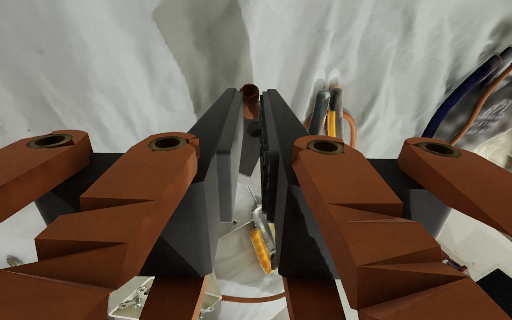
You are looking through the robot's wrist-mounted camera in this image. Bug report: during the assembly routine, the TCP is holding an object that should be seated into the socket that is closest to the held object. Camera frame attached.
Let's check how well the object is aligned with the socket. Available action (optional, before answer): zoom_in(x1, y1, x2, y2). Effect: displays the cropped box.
zoom_in(210, 60, 310, 160)
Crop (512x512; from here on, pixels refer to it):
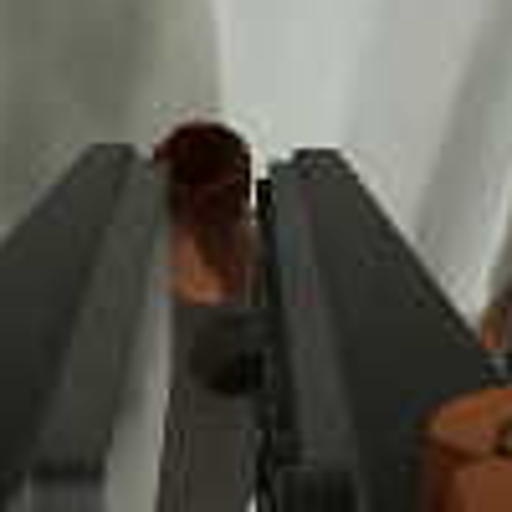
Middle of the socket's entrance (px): [237, 352]
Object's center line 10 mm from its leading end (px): [208, 210]
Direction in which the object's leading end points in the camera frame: [0.06, 0.36, 0.93]
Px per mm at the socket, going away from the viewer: 7.6
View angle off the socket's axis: 30°
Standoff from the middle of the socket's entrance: 22.0 mm
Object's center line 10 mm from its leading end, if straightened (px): [194, 211]

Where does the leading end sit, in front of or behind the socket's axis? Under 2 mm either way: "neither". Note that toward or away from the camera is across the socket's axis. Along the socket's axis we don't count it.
In front

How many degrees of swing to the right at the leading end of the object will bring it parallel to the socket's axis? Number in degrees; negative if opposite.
7

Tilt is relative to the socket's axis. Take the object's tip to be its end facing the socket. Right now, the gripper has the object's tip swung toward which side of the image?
Left
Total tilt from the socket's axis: 7°
